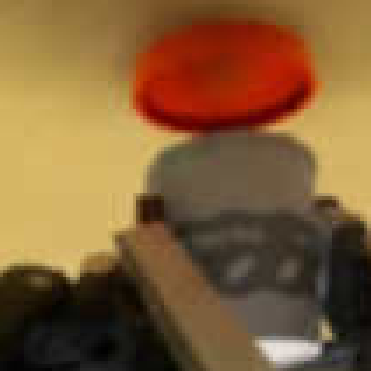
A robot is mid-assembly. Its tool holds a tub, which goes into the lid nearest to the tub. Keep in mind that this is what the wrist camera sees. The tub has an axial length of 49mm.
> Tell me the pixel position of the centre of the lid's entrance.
(226, 98)
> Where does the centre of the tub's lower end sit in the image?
(231, 172)
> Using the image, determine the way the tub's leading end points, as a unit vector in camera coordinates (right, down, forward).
[0.02, -0.84, 0.54]
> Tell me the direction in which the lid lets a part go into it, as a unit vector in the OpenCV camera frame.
[0.00, -0.90, 0.44]
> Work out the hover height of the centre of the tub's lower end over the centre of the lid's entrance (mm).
22 mm
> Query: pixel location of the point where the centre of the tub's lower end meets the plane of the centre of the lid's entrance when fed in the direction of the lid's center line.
(224, 98)
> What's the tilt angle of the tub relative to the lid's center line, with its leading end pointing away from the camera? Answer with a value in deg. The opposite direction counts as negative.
6.9
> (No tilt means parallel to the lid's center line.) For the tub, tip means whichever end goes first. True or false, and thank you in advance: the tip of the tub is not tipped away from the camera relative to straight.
False
